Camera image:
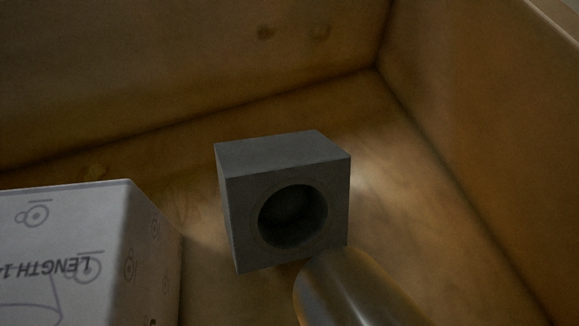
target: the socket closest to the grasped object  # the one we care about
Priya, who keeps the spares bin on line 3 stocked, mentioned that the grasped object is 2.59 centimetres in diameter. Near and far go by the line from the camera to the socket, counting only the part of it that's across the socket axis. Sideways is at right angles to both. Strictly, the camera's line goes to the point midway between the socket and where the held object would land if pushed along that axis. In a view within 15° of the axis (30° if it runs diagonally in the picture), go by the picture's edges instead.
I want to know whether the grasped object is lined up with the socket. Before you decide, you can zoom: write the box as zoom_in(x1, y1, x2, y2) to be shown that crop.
zoom_in(170, 76, 420, 326)
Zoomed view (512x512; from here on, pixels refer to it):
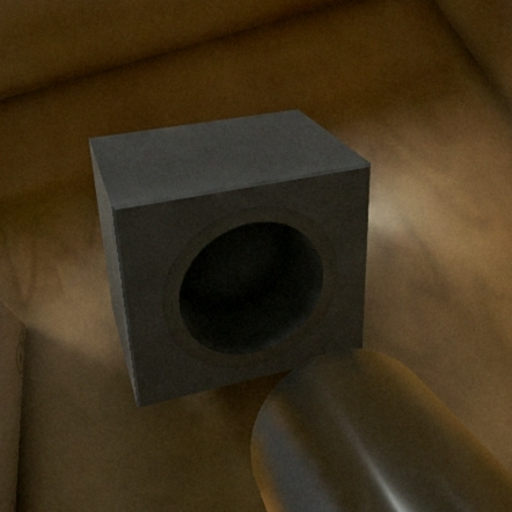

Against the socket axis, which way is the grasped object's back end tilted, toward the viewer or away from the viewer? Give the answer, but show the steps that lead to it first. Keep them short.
If it were straight, the grasped object would be seen about 50° from end-on
It's seen about 38° from end-on
Its back end leans 50 - 38 = 12° toward the viewer, so its leading end points away from the viewer
So: toward

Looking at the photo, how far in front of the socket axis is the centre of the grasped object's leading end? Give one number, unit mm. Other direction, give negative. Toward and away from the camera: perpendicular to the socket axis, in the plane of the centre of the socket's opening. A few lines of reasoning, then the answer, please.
Leading end at (339, 431), socket at (253, 290)
Gap along the axis ≈ 31.7 mm
Pushed straight in, it lands at (262, 307)
Its miss has a component of 18.6 px away from the viewer
Scale that way ≈ 4.51 px/mm
Offset = 18.6 / 4.51 = 4.1 mm
So: -4.1

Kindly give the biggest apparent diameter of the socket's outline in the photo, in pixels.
152 px

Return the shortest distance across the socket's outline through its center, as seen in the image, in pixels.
122 px

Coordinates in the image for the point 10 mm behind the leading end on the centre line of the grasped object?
(367, 477)

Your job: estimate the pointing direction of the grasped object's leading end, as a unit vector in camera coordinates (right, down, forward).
[-0.22, -0.20, 0.96]

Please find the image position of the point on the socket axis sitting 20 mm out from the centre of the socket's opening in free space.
(296, 359)

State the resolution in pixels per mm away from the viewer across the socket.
4.6
